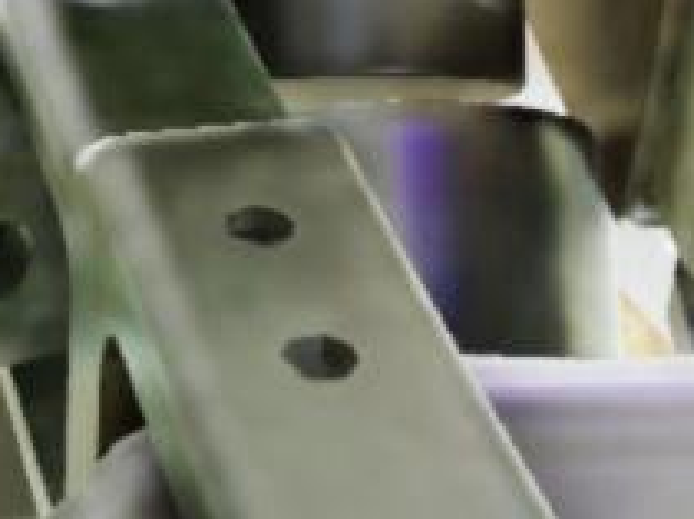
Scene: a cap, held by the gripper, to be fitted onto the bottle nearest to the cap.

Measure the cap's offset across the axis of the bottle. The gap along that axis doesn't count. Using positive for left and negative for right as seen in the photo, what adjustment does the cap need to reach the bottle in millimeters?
+2.0 mm
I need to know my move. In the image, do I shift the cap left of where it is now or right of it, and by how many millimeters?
Left of it, 2.0 mm
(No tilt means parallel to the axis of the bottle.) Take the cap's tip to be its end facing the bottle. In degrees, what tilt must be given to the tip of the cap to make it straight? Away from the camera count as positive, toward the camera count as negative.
-6.6°
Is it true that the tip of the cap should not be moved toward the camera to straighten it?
No
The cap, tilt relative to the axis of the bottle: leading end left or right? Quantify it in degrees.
1.7° left
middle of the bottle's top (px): (336, 99)
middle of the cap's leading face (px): (368, 151)
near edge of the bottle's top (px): (334, 75)
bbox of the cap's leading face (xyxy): [144, 96, 602, 197]
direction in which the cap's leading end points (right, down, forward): [-0.02, -0.98, 0.20]
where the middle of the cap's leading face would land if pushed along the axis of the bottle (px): (367, 98)
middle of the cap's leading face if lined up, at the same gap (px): (338, 152)
